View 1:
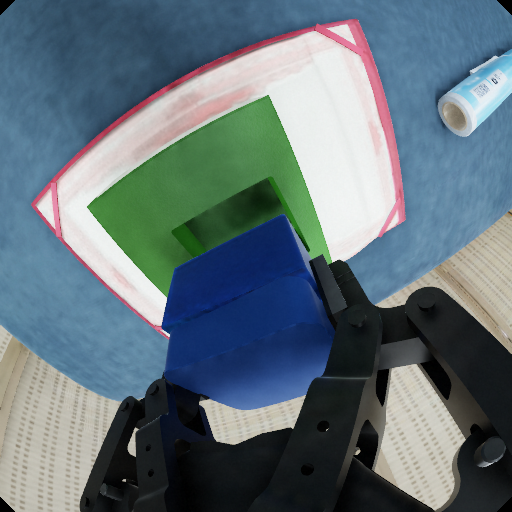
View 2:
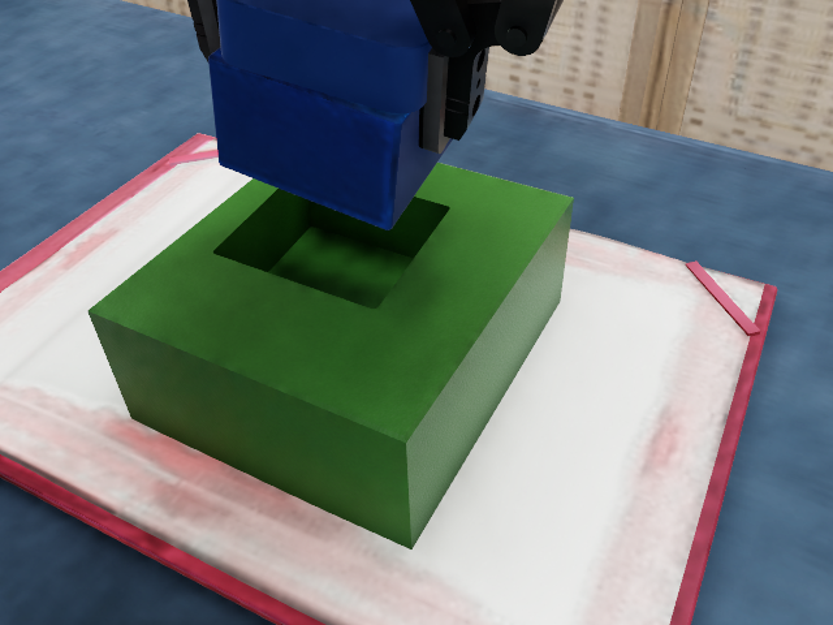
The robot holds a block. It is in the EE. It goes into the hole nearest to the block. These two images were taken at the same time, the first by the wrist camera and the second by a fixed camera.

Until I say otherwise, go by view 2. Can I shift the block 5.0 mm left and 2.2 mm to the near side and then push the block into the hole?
No. Tilt the block's rear end 6.3° left and 4.5° to the far side, pivoting on its leading end. Twist it 2.8° clockwise, as seen from its rear end. Then make that move, and guide it straight in.
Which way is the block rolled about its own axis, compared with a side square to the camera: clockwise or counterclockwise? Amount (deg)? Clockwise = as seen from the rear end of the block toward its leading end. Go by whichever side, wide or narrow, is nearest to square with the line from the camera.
clockwise, 28.5°
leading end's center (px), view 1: (255, 278)
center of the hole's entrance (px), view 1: (246, 241)
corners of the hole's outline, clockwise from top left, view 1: (170, 230), (277, 172), (310, 251), (222, 296)
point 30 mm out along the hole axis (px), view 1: (256, 270)
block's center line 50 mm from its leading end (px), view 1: (266, 362)
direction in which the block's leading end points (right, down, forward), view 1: [-0.09, -0.61, 0.79]
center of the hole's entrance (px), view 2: (334, 229)
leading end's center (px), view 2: (341, 152)
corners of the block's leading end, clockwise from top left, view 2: (208, 163), (302, 87), (462, 142), (388, 232)
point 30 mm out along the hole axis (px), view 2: (326, 155)
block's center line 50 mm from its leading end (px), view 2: (345, 7)
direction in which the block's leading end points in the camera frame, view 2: [-0.09, 0.70, 0.71]
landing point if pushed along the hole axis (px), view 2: (348, 224)
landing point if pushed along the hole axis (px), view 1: (245, 249)
